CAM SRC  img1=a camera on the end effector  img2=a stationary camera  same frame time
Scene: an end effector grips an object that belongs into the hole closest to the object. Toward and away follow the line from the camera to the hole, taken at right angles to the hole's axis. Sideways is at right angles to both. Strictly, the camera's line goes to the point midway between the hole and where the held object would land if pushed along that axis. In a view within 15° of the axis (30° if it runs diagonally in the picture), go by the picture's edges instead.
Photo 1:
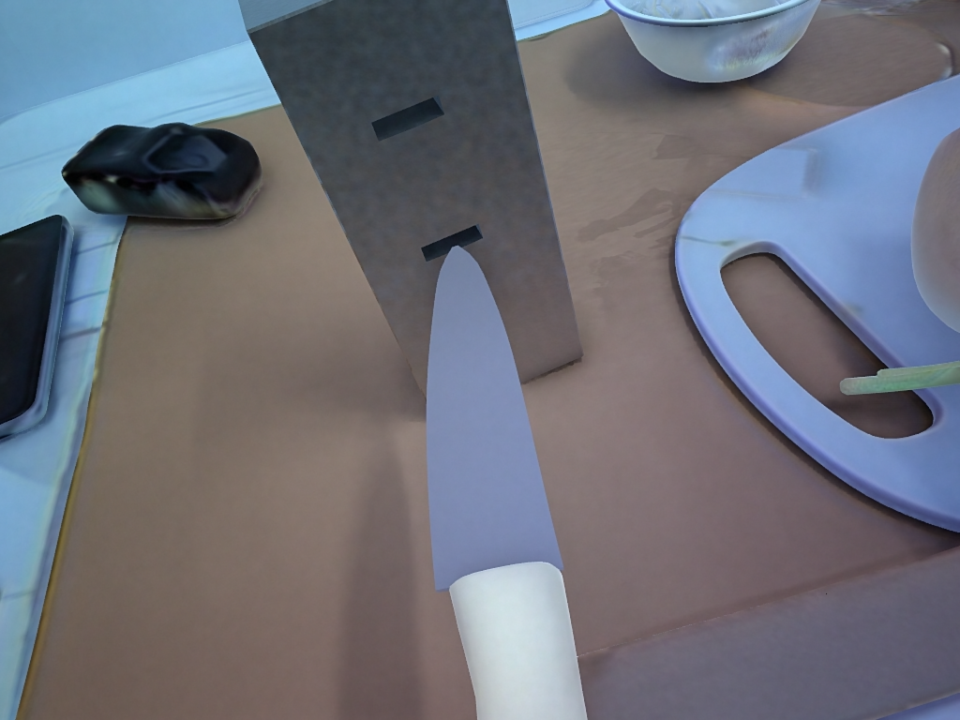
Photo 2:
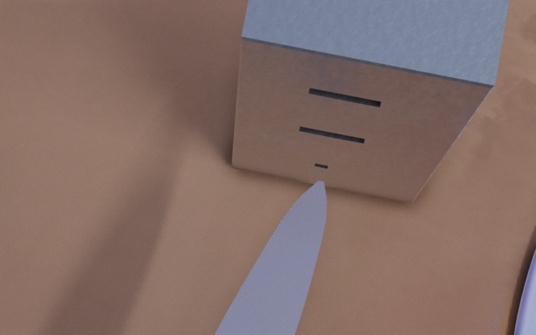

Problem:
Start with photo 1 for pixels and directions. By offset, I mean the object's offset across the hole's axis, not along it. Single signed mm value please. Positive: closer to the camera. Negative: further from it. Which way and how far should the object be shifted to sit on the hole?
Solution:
-10.0
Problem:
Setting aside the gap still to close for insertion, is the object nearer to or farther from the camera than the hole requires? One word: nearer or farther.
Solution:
nearer
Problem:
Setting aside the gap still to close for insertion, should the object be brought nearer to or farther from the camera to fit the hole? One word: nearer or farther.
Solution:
farther
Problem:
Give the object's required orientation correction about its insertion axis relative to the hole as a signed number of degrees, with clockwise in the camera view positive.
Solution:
-9°
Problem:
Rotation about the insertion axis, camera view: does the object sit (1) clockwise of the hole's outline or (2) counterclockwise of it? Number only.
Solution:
1
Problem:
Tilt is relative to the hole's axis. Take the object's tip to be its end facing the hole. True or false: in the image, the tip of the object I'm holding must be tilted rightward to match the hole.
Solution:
False
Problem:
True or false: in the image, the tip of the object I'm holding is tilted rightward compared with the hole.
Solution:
True
